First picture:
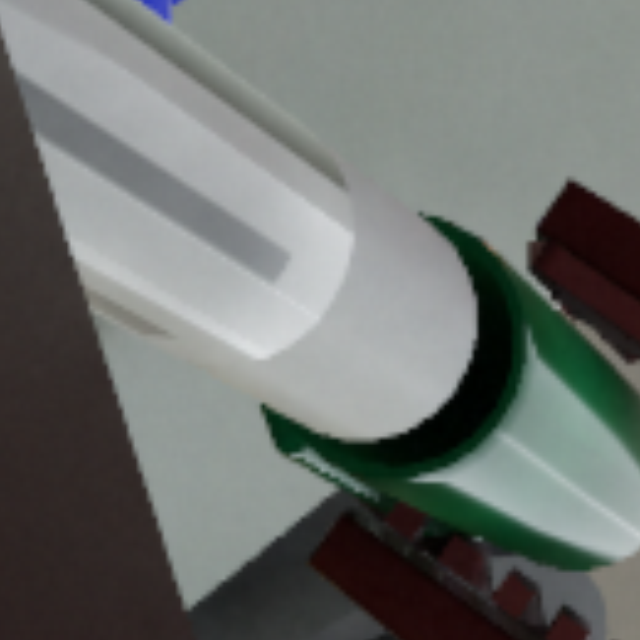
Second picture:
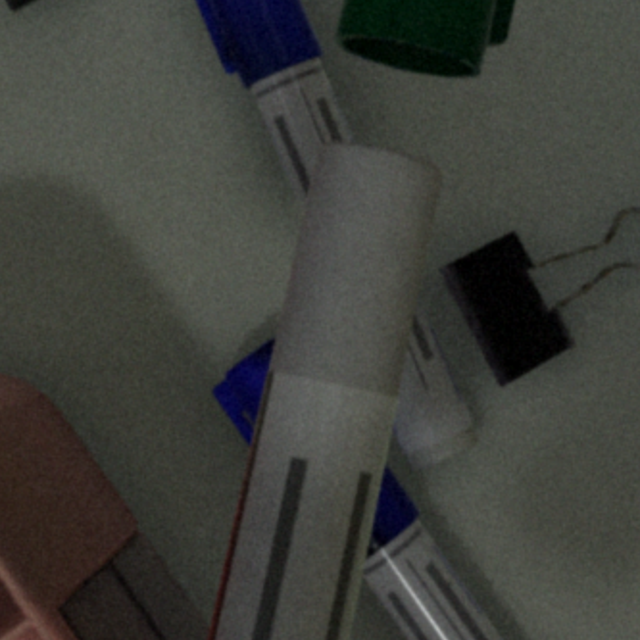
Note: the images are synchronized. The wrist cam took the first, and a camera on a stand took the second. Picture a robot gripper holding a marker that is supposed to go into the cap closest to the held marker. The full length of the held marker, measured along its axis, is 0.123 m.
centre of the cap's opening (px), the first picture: [394, 343]
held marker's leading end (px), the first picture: [365, 323]
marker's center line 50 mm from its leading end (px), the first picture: [36, 110]
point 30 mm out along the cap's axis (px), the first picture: [230, 228]
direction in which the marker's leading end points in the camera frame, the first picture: [0.42, 0.36, 0.83]
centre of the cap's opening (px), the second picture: [407, 57]
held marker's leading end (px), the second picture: [381, 155]
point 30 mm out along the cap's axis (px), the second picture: [344, 336]
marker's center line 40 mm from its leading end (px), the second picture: [298, 546]
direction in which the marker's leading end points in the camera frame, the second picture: [0.21, -0.95, 0.24]
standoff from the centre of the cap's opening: 11 mm
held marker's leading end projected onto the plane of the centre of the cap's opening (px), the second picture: [405, 52]
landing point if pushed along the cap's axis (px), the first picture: [421, 362]
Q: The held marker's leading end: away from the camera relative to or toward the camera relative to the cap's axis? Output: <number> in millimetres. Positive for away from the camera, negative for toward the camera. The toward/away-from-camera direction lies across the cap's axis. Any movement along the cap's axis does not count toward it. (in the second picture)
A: -2
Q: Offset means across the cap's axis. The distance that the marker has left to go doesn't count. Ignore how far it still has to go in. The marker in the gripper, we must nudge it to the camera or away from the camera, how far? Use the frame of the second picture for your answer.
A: Away from the camera, 2 mm.
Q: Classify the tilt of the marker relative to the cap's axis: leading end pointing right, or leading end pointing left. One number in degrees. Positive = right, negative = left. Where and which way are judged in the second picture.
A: -1
